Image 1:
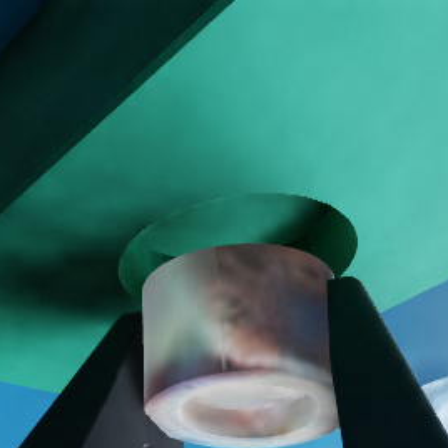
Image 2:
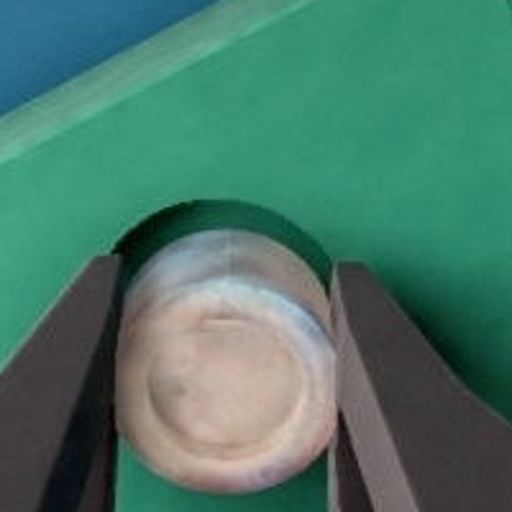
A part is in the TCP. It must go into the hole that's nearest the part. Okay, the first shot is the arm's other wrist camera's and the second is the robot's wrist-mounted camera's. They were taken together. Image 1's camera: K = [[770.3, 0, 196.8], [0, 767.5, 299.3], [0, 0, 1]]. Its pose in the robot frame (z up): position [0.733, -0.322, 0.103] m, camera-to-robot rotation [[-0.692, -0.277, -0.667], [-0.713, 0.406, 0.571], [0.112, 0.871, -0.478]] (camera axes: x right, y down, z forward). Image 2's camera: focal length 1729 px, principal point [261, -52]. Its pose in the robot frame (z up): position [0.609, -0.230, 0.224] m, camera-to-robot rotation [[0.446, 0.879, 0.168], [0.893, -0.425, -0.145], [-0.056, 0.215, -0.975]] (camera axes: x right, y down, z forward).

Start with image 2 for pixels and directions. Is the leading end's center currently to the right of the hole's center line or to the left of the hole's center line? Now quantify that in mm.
0 mm
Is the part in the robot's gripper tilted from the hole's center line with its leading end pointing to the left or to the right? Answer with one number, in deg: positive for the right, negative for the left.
-5
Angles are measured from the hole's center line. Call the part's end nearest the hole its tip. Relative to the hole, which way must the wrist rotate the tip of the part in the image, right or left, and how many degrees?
Right, 5 degrees
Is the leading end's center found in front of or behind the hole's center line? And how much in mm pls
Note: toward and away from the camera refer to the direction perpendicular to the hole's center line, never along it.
In front, 1 mm
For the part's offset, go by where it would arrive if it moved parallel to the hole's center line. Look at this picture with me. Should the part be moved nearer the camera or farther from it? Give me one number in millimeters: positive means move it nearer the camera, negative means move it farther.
-1 mm
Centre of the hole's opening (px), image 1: [237, 265]
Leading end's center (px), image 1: [238, 292]
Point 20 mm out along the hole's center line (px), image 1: [264, 429]
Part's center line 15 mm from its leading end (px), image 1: [246, 417]
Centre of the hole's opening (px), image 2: [222, 323]
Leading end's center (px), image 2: [225, 330]
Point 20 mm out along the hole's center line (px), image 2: [205, 416]
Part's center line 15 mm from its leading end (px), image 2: [227, 399]
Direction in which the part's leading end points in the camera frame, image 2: [-0.03, -0.21, 0.98]
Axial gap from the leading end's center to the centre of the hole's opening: 3 mm
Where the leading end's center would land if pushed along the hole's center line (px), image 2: [228, 317]
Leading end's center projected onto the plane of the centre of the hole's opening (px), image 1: [234, 269]
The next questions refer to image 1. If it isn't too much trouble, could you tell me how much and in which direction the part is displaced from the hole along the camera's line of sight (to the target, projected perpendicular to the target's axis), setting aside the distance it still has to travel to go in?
1 mm away from the camera
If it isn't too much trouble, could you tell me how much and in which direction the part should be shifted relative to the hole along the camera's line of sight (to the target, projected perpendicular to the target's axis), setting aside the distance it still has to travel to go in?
1 mm toward the camera
